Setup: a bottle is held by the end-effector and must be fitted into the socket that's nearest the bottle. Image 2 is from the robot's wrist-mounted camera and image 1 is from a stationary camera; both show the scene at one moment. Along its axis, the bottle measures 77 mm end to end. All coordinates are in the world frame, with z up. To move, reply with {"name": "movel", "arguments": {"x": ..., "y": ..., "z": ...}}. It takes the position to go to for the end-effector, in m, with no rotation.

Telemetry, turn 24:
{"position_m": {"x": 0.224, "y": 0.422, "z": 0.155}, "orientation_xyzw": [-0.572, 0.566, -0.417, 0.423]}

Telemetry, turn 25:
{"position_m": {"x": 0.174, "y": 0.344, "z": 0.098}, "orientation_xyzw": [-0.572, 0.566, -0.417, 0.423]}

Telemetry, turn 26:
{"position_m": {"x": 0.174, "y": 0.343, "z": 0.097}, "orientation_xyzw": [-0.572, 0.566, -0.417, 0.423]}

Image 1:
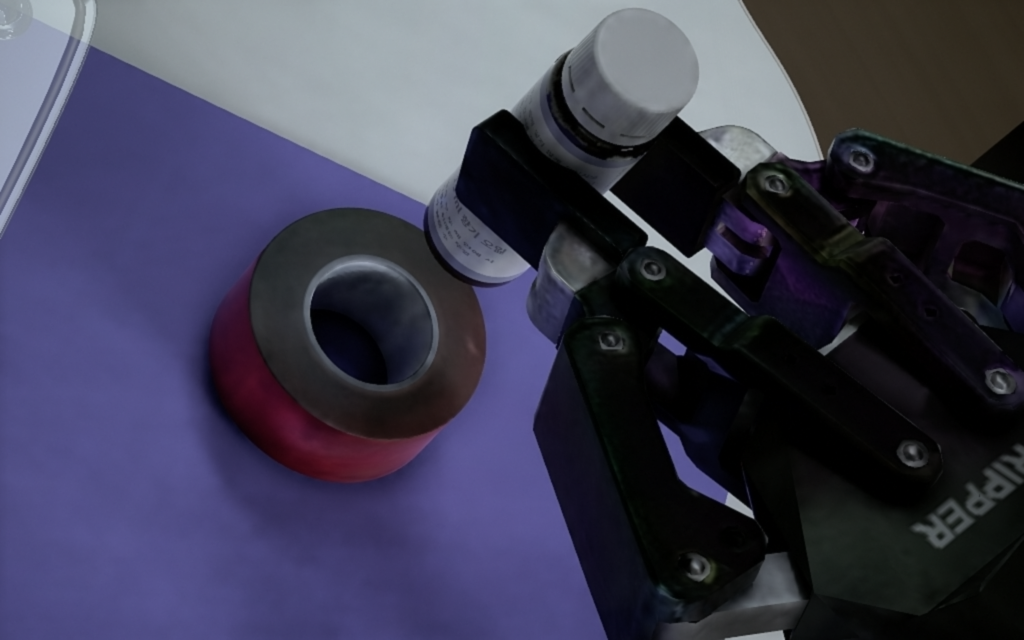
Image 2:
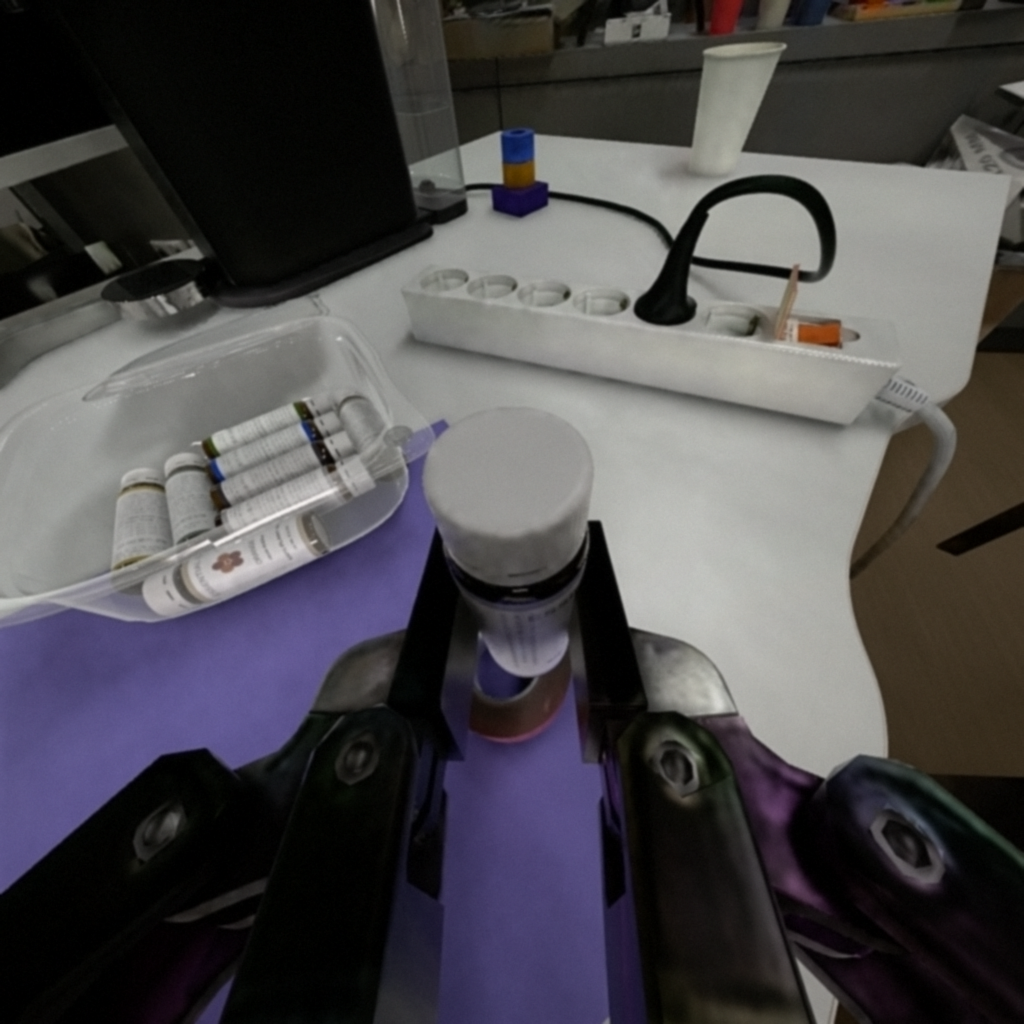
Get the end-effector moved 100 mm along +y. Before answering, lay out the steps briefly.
Now at {"x": 0.174, "y": 0.343, "z": 0.097}
Move by {"x": 0.000, "y": 0.100, "z": 0.000}
x: 0.174 + 0.000 = 0.174
y: 0.343 + 0.100 = 0.443
z: 0.097 + 0.000 = 0.097
=> {"name": "movel", "arguments": {"x": 0.174, "y": 0.443, "z": 0.097}}
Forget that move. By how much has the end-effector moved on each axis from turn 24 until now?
{"x": -0.050, "y": -0.079, "z": -0.058}
